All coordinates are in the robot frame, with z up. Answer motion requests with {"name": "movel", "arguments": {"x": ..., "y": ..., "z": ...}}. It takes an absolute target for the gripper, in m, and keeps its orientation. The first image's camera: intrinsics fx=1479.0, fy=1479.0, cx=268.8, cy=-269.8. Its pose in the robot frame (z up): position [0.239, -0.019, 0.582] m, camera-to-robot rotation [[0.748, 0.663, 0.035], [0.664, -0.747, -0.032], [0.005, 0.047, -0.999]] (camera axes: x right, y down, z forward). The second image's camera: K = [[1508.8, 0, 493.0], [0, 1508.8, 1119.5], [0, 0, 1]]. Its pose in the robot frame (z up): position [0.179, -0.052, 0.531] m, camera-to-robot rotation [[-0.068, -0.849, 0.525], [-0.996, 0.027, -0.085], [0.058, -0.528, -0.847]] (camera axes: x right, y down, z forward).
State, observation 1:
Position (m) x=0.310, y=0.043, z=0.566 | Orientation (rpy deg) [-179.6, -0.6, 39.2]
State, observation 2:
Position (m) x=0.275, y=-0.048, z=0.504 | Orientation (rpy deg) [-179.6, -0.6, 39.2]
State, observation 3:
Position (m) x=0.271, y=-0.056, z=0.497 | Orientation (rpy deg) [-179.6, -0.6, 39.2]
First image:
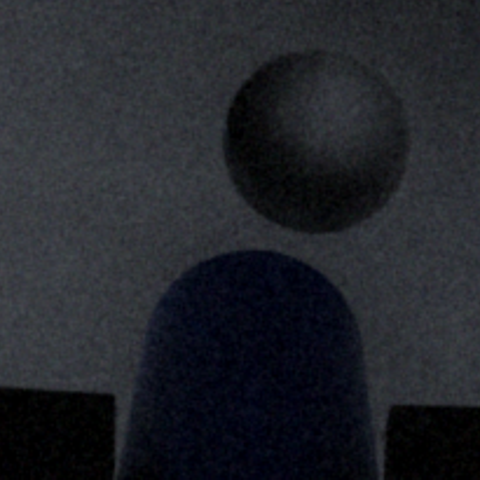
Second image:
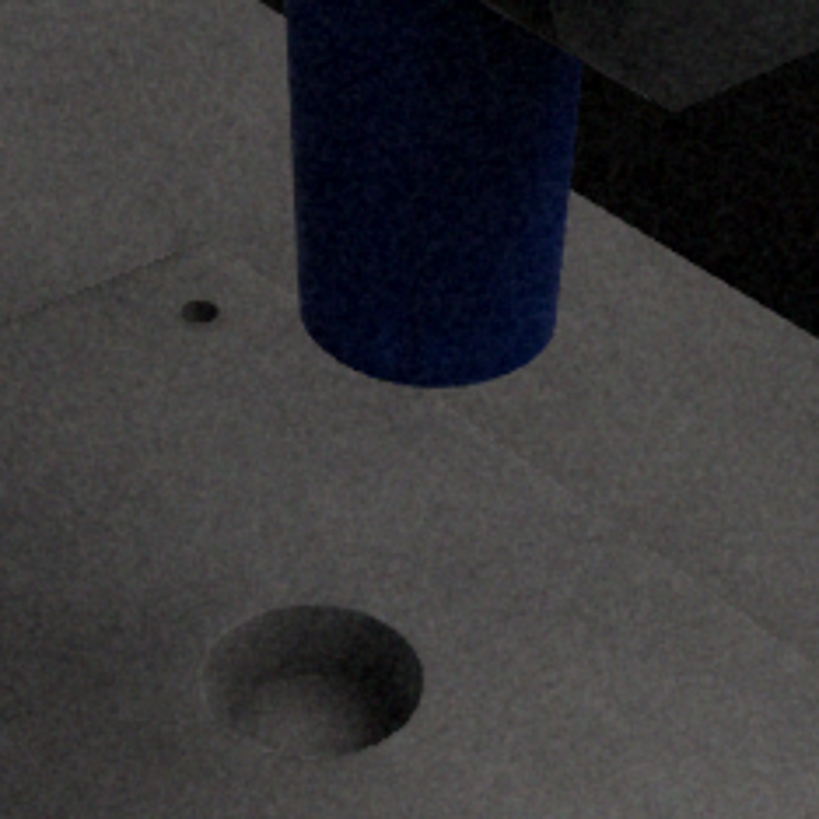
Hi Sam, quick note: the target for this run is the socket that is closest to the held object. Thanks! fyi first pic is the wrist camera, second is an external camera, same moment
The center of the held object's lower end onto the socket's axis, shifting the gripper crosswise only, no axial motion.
{"name": "movel", "arguments": {"x": 0.271, "y": -0.048, "z": 0.497}}
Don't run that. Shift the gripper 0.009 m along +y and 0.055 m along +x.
{"name": "movel", "arguments": {"x": 0.326, "y": -0.047, "z": 0.497}}
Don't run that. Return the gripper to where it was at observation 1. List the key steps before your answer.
Now at x=0.271, y=-0.056, z=0.497
Move by x=0.039, y=0.099, z=0.069
x: 0.271 + 0.039 = 0.310
y: -0.056 + 0.099 = 0.043
z: 0.497 + 0.069 = 0.566
Answer: {"name": "movel", "arguments": {"x": 0.310, "y": 0.043, "z": 0.566}}
